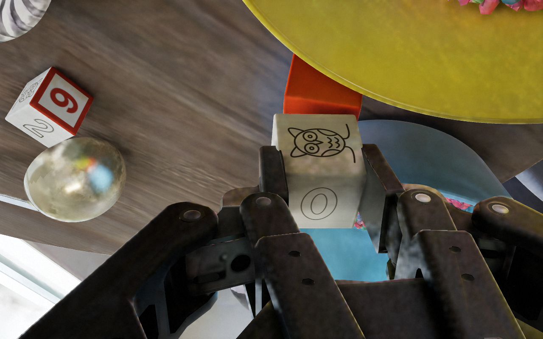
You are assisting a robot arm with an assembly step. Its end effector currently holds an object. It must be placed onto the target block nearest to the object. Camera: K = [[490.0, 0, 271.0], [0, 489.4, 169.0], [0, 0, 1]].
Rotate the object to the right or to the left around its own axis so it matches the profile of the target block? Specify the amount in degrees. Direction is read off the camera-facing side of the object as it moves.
Left, 1 deg
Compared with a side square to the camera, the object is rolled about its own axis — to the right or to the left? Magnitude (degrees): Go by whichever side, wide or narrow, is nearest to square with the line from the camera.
Right, 12 deg
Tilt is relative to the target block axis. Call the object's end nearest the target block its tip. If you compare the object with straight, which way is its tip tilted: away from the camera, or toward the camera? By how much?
Away from the camera, 8 degrees
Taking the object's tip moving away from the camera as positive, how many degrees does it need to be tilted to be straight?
-8°
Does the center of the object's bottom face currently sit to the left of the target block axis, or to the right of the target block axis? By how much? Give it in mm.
Left, 2.2 mm
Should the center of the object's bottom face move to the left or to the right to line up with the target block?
Right
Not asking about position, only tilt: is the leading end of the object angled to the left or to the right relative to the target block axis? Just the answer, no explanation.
Left
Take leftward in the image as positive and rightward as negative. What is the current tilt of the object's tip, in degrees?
12°
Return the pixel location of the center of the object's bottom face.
(310, 142)
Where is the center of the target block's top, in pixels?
(318, 127)
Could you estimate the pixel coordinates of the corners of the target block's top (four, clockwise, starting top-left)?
(283, 96), (362, 107), (349, 154), (280, 143)
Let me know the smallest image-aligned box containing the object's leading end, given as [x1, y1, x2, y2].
[269, 112, 356, 168]
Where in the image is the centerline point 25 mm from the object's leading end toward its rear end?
(317, 193)
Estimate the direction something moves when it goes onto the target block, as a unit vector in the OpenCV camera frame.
[0.17, -0.81, 0.56]
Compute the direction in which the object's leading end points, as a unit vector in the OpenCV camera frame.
[-0.05, -0.75, 0.66]
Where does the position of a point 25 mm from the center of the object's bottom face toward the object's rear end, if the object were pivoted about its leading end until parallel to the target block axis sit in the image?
(301, 197)
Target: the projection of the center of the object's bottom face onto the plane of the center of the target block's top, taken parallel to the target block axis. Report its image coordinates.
(312, 126)
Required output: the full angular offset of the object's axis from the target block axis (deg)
14 deg
